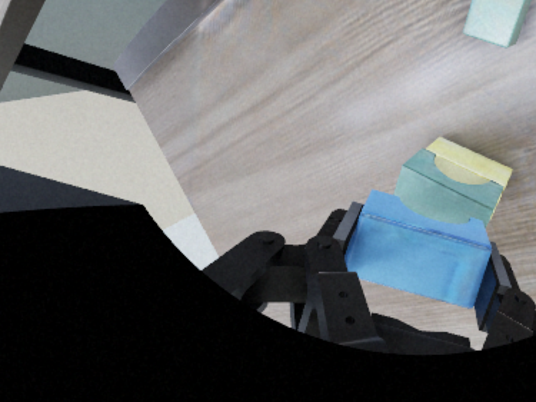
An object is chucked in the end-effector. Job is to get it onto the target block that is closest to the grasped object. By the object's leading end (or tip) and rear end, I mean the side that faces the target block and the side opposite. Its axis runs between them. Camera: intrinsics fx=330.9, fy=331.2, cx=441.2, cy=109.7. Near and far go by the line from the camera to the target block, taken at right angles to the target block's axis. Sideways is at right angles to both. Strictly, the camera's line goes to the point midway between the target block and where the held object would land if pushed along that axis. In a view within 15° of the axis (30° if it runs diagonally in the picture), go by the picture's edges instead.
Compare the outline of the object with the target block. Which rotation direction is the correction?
Clockwise

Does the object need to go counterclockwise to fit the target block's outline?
No

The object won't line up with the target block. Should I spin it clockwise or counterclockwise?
Spin it 1.6° clockwise.

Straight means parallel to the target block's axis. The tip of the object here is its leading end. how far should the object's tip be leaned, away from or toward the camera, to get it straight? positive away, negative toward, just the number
-23.2°

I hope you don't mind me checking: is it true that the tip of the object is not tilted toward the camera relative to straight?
Yes

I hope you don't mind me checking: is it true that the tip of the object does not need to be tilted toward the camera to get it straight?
No

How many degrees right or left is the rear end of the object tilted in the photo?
14.7° right.

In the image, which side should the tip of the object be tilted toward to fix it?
Right

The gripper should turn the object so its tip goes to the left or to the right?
So the tip goes to the right.
